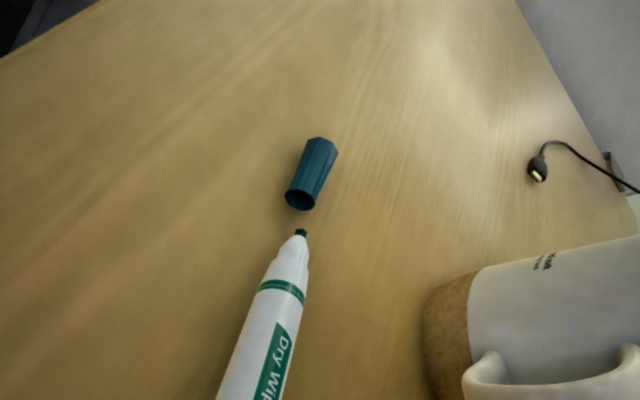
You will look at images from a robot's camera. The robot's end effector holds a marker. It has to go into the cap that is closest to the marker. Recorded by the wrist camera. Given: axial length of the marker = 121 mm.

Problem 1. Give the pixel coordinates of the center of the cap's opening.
(299, 199)
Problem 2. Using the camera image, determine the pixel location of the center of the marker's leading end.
(300, 229)
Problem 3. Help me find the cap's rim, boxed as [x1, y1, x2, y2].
[286, 189, 313, 210]
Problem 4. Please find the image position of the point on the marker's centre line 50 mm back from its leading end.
(270, 324)
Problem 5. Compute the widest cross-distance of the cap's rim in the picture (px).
29 px
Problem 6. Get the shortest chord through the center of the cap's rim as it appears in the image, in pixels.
18 px
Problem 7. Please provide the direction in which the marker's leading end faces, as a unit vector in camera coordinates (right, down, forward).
[0.17, -0.60, 0.78]
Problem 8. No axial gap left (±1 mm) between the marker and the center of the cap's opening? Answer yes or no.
no
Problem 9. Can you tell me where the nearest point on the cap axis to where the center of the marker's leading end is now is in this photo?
(288, 224)
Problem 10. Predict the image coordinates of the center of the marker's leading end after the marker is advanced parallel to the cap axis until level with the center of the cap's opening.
(310, 204)
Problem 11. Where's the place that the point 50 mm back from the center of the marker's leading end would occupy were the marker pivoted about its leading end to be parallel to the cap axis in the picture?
(256, 335)
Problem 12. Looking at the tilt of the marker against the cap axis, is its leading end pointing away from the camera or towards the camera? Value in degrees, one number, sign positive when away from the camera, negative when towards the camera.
12
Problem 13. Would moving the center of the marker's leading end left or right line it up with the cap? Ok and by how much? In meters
left, 0.0054 m
